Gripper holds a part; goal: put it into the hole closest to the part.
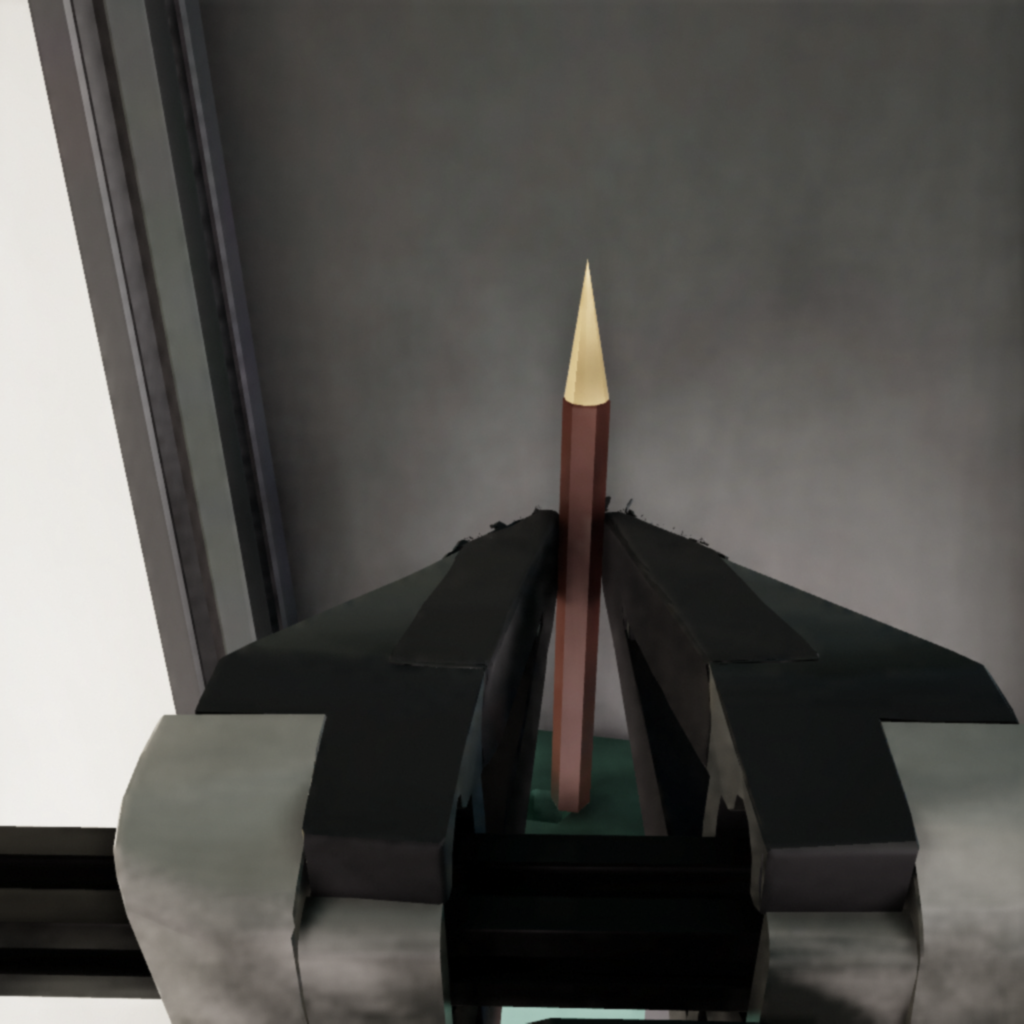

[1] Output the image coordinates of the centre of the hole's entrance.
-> (545, 805)

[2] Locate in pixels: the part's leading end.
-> (570, 801)

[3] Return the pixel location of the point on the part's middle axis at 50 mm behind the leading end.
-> (581, 555)

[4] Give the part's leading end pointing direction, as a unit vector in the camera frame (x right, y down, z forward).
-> [-0.01, 0.89, 0.45]

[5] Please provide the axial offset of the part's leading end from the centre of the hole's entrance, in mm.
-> 1.4 mm

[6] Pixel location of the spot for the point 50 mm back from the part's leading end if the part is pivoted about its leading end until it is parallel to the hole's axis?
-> (584, 538)

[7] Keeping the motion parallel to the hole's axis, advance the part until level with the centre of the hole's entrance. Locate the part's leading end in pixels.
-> (569, 807)

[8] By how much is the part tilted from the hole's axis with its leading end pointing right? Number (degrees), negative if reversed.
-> 0

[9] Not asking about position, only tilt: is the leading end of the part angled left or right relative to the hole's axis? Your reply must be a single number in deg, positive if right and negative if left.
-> 0

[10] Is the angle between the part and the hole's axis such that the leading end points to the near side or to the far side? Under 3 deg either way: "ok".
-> Far side

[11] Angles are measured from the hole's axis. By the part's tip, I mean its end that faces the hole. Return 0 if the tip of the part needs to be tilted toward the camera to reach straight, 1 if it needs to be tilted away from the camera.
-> 0
